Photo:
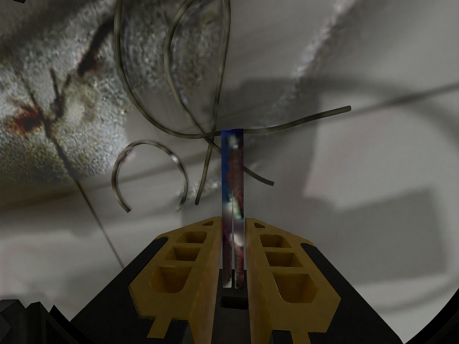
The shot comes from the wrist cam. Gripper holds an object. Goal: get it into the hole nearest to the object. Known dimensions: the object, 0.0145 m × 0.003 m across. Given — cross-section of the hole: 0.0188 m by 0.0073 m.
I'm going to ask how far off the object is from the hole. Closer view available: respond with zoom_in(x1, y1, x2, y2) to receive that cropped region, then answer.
zoom_in(170, 200, 300, 330)
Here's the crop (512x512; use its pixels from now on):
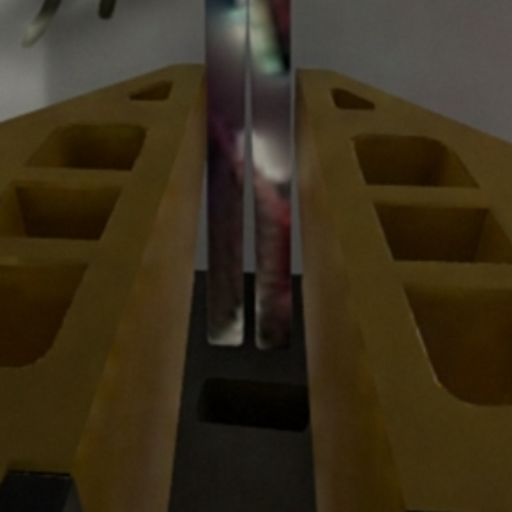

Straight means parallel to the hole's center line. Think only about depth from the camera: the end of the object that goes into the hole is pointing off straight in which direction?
Away from the camera

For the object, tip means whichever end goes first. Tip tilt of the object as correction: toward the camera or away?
As correction, the tip should be tilted 3.3° toward the camera.

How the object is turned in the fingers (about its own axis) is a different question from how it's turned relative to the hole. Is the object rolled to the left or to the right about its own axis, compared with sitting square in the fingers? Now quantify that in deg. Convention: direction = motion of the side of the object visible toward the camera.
0.0 deg

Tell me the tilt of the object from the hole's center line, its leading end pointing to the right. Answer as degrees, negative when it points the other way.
-7.7

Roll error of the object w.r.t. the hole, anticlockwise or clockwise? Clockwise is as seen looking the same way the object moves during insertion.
Anticlockwise

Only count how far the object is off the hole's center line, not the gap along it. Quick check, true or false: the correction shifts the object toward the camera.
True

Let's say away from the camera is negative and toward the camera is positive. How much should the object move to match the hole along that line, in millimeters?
+7.9 mm

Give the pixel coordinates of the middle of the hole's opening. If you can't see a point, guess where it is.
[253, 403]

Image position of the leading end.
[249, 340]

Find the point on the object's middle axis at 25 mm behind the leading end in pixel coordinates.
[248, 226]

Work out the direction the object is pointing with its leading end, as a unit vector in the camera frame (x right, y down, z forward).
[0.01, 0.95, 0.30]

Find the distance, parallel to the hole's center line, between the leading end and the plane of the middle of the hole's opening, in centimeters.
0.34 cm

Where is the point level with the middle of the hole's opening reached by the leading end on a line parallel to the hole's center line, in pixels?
[252, 355]

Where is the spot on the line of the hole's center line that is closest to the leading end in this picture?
[250, 387]

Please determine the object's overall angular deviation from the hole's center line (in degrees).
8.4
